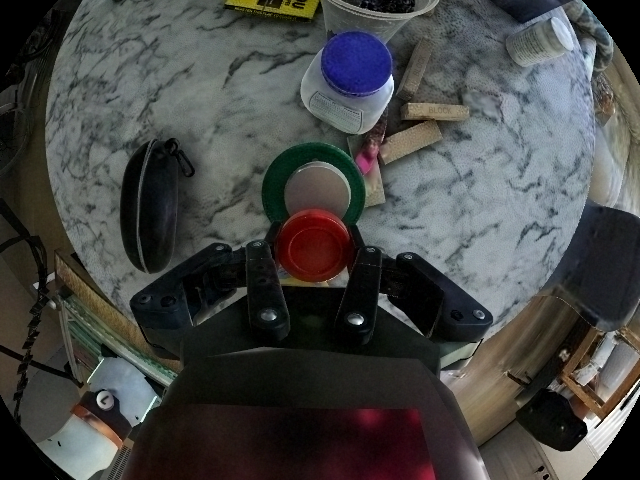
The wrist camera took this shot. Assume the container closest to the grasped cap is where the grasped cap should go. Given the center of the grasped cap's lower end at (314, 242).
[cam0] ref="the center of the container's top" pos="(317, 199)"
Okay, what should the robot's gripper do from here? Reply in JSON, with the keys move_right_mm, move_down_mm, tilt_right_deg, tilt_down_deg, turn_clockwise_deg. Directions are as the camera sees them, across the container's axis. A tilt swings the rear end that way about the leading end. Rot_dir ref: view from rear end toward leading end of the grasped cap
{"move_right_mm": 1.8, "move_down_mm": -27.0, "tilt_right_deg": 0, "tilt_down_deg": -5, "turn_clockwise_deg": 0}
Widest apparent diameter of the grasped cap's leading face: 69 px
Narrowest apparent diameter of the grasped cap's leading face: 63 px
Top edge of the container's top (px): (317, 166)
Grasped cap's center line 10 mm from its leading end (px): (313, 249)
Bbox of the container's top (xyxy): [284, 166, 349, 230]
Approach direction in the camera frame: [0.00, -0.31, 0.95]
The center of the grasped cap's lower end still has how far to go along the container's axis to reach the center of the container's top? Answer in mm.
Can't tell exactly when looking along the axis: about 0 to 5 mm. A look from the side would settle it.
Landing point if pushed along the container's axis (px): (314, 241)
